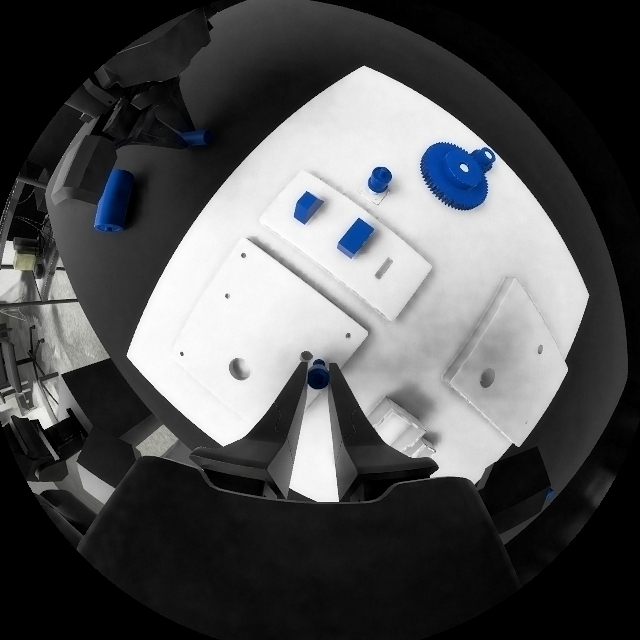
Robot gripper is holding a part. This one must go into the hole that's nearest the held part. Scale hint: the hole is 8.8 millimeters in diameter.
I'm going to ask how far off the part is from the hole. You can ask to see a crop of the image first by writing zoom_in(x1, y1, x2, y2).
zoom_in(270, 310, 370, 410)
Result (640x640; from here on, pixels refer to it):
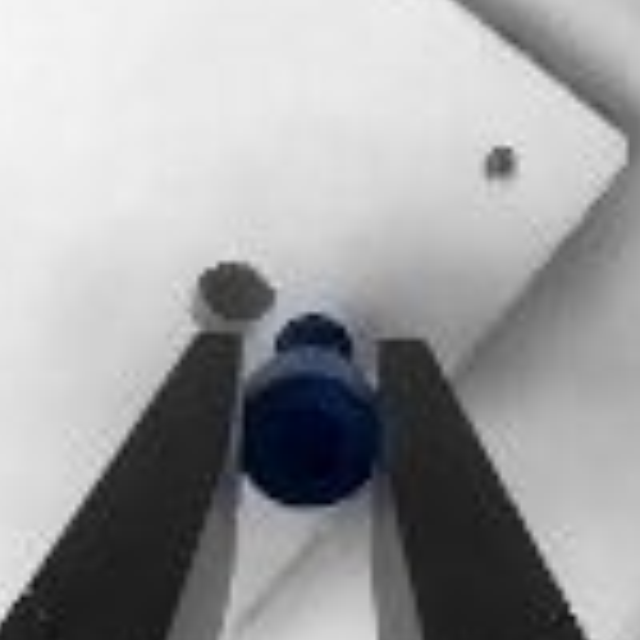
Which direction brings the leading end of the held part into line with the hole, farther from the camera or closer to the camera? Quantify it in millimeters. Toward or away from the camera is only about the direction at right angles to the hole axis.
2 mm closer
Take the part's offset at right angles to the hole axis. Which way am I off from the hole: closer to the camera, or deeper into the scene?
Deeper into the scene.
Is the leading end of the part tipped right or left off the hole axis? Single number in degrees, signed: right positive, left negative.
0
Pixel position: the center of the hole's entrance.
[233, 304]
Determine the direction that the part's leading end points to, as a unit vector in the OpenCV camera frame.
[0.01, -0.10, 1.00]
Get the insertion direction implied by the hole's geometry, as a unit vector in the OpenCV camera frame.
[0.02, -0.10, 0.99]
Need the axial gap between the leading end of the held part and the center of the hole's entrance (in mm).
4
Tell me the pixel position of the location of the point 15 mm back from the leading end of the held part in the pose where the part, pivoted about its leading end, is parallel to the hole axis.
[309, 396]
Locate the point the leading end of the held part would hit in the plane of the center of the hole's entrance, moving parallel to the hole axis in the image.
[314, 337]
